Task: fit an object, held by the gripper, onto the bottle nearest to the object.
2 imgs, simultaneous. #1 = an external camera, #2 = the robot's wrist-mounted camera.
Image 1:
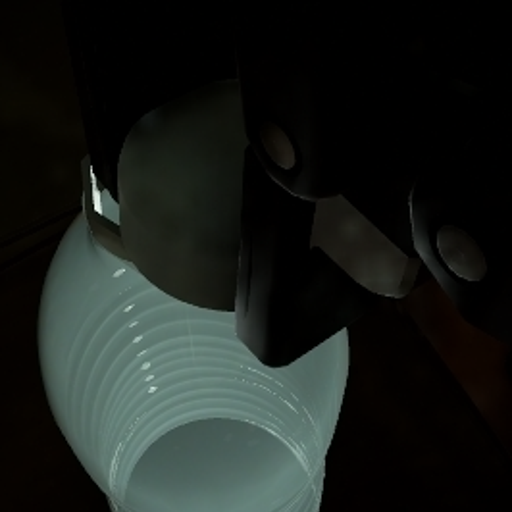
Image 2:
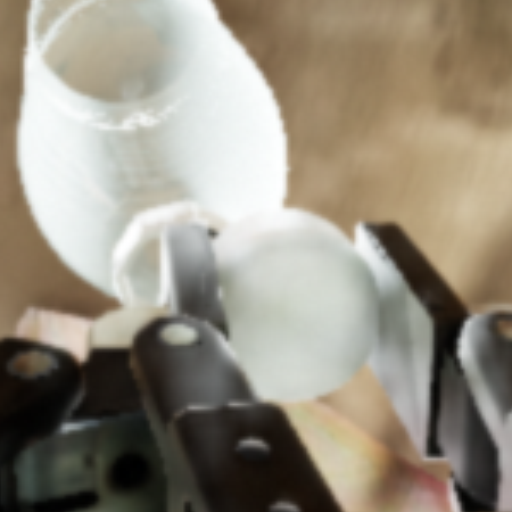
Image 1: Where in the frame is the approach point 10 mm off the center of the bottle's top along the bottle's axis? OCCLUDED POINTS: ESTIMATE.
[152, 130]
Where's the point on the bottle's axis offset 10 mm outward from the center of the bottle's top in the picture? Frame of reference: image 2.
[191, 314]
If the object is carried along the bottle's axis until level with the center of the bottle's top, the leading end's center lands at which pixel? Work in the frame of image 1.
[232, 240]
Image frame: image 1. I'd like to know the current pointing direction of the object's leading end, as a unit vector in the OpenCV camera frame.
[0.06, 0.51, 0.86]
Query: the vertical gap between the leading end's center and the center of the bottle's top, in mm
5
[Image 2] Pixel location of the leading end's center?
[278, 290]
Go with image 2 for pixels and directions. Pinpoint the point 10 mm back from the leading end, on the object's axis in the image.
[290, 314]
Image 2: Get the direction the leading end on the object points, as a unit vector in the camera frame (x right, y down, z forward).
[-0.01, -0.15, 0.99]
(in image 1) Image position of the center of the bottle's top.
[160, 174]
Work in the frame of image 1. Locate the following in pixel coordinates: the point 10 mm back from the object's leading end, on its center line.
[236, 168]
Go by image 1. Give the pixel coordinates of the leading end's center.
[230, 221]
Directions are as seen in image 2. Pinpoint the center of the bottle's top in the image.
[184, 283]
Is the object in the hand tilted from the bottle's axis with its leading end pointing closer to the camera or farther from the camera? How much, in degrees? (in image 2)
9.1° farther
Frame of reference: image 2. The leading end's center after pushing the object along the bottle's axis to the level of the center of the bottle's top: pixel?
[272, 276]
